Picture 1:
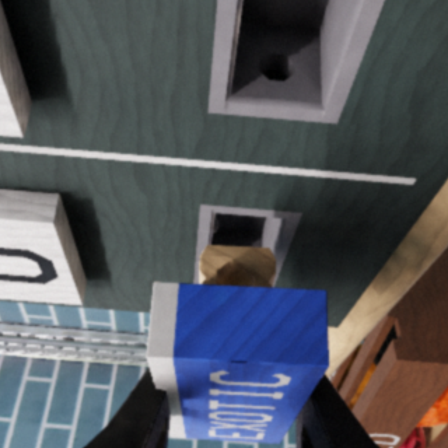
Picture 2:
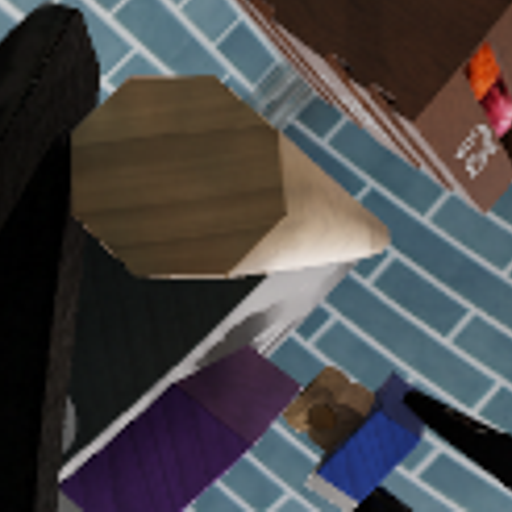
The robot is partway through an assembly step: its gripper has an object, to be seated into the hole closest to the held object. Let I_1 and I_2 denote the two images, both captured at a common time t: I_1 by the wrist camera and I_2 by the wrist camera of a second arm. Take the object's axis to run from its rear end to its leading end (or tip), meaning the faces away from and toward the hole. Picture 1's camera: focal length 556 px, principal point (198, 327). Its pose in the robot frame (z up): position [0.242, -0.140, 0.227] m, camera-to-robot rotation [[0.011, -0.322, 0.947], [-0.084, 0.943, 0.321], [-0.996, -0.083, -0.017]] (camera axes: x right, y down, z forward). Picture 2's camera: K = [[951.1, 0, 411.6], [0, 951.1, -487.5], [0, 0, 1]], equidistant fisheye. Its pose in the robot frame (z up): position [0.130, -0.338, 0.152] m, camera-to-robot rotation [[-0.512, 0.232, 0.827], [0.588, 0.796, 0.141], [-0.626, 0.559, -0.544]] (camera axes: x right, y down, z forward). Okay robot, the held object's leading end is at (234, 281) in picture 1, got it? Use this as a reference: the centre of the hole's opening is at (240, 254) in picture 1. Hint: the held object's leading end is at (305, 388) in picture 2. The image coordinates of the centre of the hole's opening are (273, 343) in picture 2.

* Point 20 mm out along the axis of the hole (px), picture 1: (238, 312)
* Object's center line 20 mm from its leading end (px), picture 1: (231, 350)
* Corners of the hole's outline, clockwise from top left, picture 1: (213, 213), (285, 219), (262, 286), (204, 282)
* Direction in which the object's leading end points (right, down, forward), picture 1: [0.06, -0.92, 0.38]
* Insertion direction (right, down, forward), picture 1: [0.06, -0.92, 0.38]
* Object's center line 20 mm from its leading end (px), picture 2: (353, 423)
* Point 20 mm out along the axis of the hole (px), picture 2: (319, 377)
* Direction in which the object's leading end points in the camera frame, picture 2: [-0.79, -0.44, 0.43]
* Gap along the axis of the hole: 18.8 mm
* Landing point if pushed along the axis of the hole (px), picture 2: (260, 354)
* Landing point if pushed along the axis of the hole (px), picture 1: (237, 222)
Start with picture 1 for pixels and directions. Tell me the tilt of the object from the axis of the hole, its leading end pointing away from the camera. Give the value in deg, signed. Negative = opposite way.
0
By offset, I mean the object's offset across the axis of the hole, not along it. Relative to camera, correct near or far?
Far
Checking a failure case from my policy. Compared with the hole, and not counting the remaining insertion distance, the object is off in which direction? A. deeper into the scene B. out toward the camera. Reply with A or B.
B
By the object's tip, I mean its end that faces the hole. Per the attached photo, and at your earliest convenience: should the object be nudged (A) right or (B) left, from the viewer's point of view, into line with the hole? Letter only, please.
A
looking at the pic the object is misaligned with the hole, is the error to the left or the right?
to the left
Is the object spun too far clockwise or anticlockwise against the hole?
anticlockwise
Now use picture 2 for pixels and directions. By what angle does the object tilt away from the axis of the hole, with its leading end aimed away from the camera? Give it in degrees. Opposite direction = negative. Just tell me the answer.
0
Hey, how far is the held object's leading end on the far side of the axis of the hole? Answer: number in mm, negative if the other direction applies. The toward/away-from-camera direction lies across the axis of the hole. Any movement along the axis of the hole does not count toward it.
-17.0
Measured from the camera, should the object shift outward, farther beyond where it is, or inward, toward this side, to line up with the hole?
Outward
